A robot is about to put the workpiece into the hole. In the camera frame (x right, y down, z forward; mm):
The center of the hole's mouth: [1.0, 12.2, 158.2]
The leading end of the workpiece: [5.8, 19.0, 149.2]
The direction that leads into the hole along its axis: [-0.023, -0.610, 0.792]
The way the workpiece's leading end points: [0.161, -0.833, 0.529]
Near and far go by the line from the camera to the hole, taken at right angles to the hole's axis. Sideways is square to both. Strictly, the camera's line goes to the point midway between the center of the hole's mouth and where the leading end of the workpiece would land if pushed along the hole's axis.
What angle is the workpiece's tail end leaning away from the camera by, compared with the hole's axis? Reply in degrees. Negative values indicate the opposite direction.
19

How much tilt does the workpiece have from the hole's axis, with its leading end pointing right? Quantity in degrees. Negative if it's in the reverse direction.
12

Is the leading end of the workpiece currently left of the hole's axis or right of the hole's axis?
Right
